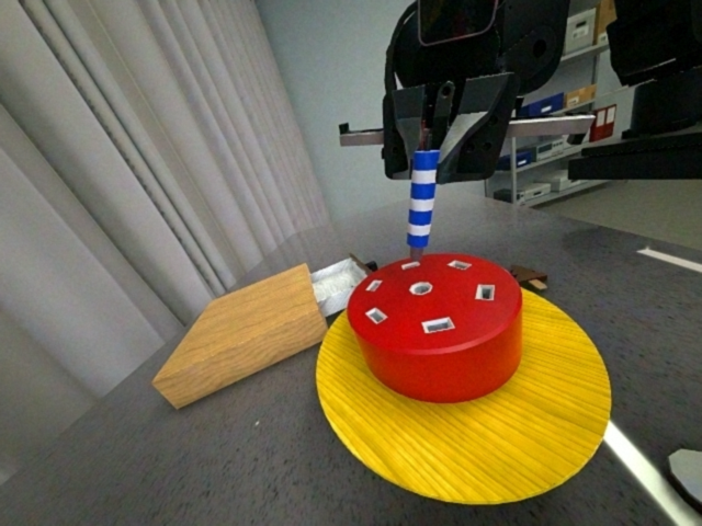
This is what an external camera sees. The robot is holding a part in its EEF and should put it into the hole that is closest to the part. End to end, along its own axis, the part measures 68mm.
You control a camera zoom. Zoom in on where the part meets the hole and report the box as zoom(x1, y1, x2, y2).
zoom(360, 210, 470, 320)
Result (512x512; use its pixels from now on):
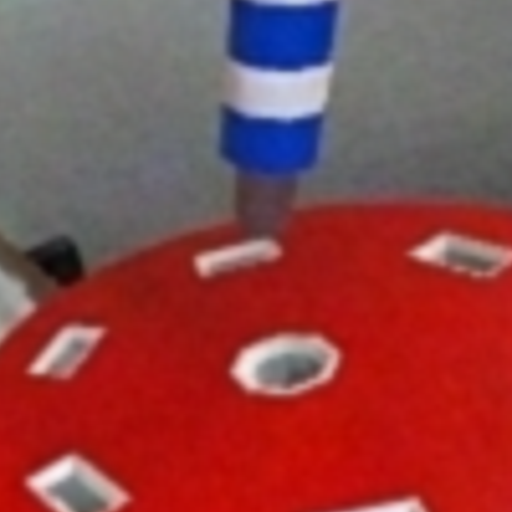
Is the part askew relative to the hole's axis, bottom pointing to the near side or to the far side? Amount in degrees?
5° to the far side
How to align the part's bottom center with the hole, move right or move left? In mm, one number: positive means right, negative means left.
-0.7
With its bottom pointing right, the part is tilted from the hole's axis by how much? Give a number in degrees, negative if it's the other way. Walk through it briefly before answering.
Bottom at (260, 230)
30 mm back along its center line: (283, 14)
If it were straight, that would be at (214, 18)
The difference has a component of 67.7 px right
At about 8.61 px/mm, that's 67.7 / 8.61 = 7.9 mm
Its top leans asin(7.9 / 30) = 15° that way, so its bottom points left
Answer: -15
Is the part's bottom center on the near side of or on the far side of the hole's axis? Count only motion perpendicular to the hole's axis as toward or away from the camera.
Far side
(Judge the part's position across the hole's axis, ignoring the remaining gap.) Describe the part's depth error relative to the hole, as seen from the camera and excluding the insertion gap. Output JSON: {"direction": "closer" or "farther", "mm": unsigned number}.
{"direction": "farther", "mm": 2.6}
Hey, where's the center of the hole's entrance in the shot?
(284, 363)
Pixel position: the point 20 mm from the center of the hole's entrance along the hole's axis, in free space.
(257, 238)
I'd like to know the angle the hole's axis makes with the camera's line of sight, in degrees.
57
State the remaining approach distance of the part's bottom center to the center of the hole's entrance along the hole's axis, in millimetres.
19.9 mm
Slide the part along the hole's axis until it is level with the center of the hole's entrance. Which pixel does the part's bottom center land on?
(287, 352)
